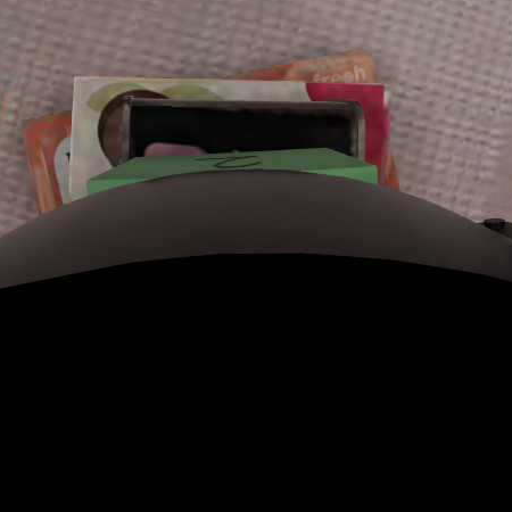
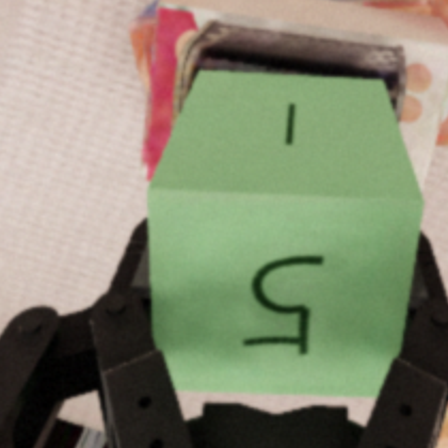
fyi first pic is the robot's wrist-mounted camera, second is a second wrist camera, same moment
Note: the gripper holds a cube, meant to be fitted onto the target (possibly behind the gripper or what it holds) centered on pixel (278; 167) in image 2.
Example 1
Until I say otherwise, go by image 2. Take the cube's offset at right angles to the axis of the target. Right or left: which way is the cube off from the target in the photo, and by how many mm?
Right, 2.5 mm

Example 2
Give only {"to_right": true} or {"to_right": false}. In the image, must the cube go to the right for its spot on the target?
{"to_right": false}

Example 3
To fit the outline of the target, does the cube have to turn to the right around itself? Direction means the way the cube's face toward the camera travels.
yes

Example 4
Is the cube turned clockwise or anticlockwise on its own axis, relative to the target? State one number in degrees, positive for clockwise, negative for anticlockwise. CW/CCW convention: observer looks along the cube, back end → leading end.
-4

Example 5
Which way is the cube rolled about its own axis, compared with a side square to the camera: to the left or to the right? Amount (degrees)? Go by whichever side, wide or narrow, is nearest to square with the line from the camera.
1 degree right

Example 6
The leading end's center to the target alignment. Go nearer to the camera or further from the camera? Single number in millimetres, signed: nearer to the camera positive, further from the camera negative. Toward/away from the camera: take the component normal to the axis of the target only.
-8.9

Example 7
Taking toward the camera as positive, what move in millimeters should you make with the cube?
-8.9 mm
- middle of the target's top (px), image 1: (242, 222)
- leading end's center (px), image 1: (235, 247)
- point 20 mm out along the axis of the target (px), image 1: (247, 235)
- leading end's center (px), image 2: (287, 153)
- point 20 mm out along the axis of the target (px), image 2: (273, 199)
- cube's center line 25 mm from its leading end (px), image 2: (285, 195)
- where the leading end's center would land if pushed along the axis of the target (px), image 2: (287, 149)
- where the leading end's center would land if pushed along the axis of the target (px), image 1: (235, 245)
